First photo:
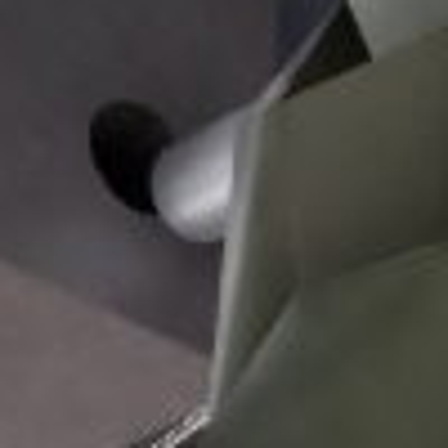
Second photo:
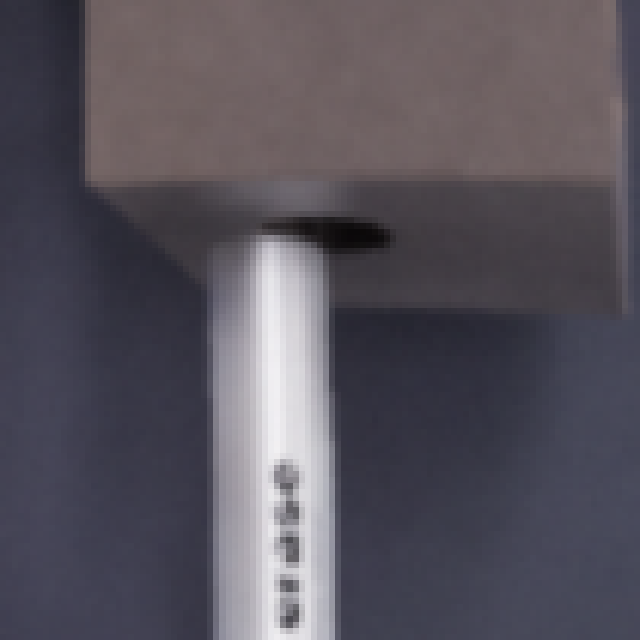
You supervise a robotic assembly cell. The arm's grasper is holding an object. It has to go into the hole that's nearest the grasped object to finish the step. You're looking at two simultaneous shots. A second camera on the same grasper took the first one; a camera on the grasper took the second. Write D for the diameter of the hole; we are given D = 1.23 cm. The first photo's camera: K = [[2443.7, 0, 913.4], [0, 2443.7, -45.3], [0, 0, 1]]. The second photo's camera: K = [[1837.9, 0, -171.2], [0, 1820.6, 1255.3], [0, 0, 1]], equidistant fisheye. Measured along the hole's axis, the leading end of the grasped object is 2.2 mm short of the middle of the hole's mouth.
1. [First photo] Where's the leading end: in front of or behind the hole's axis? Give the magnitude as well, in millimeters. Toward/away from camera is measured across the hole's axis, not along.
Behind, 0.8 mm
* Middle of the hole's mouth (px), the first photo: (139, 157)
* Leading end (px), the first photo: (189, 195)
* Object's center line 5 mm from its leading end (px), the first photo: (222, 178)
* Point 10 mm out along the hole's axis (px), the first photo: (211, 116)
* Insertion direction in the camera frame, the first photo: [-0.82, 0.43, 0.39]
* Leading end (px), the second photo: (266, 249)
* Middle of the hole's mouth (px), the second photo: (325, 234)
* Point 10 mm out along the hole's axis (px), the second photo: (325, 338)
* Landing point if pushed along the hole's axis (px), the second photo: (266, 226)
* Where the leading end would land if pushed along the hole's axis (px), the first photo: (173, 204)
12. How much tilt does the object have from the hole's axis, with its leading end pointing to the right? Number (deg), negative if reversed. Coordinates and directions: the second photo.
-2
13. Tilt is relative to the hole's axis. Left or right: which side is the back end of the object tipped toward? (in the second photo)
Right
